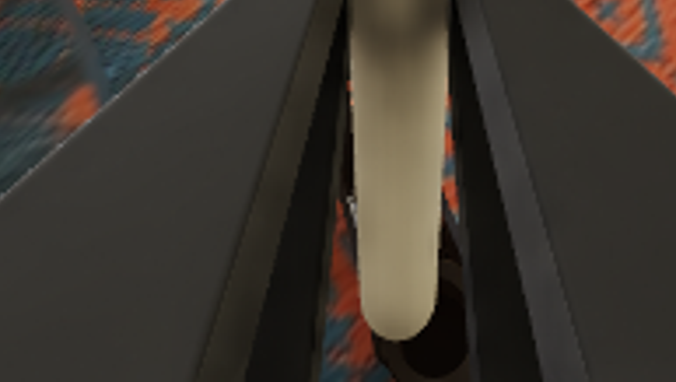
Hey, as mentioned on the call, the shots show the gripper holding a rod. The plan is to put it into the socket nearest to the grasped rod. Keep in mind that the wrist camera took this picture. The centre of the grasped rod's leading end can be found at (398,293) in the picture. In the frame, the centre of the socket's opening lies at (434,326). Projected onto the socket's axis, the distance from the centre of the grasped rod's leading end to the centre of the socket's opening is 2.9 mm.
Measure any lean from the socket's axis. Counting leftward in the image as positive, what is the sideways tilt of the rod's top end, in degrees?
-4°
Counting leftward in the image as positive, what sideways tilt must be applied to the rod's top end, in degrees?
4°
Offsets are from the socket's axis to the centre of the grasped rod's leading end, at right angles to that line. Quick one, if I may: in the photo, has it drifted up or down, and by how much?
Up, 4.1 mm
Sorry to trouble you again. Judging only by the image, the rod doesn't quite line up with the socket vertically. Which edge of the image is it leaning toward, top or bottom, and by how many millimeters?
Top, 4.1 mm
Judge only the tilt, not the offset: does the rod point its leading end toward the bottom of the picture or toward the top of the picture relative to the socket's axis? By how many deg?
13° down
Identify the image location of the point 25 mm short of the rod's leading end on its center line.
(398,220)
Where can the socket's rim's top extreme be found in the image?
(434,277)
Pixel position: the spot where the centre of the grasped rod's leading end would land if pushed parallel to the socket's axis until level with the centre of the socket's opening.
(399,296)
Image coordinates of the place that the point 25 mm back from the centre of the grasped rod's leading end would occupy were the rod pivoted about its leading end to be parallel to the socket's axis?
(386,262)
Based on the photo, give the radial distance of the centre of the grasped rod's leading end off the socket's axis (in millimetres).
7.5
